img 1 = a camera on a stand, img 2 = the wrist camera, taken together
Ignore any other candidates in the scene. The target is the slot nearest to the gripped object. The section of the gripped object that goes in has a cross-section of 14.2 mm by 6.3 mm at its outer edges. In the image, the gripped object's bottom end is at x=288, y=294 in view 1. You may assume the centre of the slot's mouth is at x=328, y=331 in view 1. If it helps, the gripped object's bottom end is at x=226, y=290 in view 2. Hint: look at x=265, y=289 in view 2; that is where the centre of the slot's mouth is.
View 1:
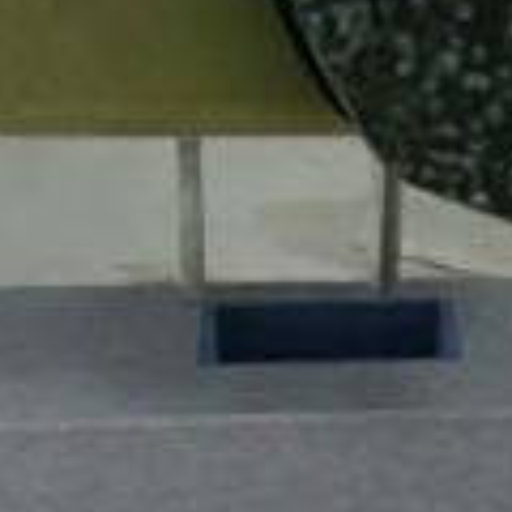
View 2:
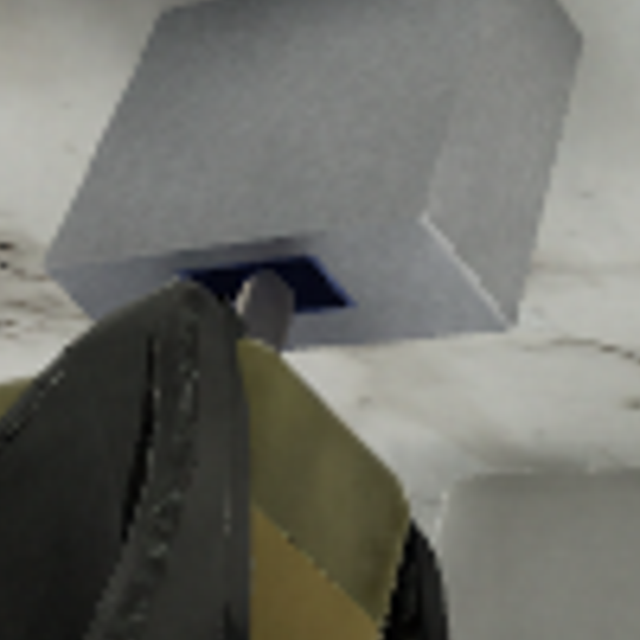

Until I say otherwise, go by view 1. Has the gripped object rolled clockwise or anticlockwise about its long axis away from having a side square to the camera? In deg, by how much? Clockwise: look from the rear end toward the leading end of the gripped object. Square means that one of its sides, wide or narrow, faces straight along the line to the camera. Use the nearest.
Anticlockwise, 4°
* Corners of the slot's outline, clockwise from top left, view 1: x=215, y=305, x=438, y=301, x=447, y=358, x=210, y=363

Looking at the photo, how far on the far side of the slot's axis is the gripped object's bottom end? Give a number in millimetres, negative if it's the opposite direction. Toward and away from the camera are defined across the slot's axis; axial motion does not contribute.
2

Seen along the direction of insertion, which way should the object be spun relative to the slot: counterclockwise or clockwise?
It should be spun clockwise.

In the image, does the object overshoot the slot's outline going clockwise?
No.

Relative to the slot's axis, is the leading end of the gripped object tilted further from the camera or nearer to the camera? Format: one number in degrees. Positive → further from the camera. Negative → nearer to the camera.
-1
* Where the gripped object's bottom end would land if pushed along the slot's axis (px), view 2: x=231, y=277
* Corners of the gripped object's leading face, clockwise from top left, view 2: x=156, y=286, x=265, y=260, x=298, y=295, x=189, y=319
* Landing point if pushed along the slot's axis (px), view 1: x=289, y=314
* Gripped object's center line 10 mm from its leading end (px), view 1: x=289, y=158
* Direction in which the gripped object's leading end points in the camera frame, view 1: [-0.07, 0.85, 0.53]
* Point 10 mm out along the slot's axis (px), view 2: x=232, y=378
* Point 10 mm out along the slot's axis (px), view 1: x=325, y=196
